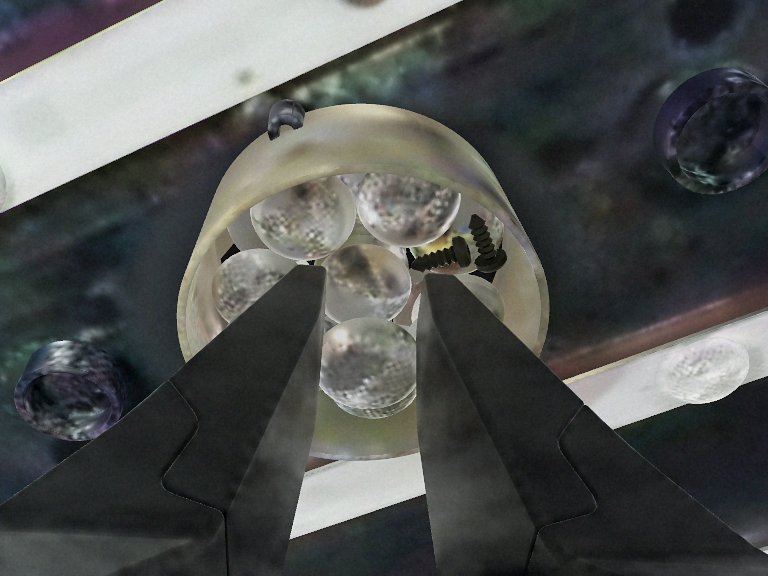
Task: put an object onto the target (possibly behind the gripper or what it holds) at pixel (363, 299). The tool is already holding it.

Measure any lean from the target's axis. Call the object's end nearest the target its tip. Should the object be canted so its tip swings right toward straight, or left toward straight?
Left
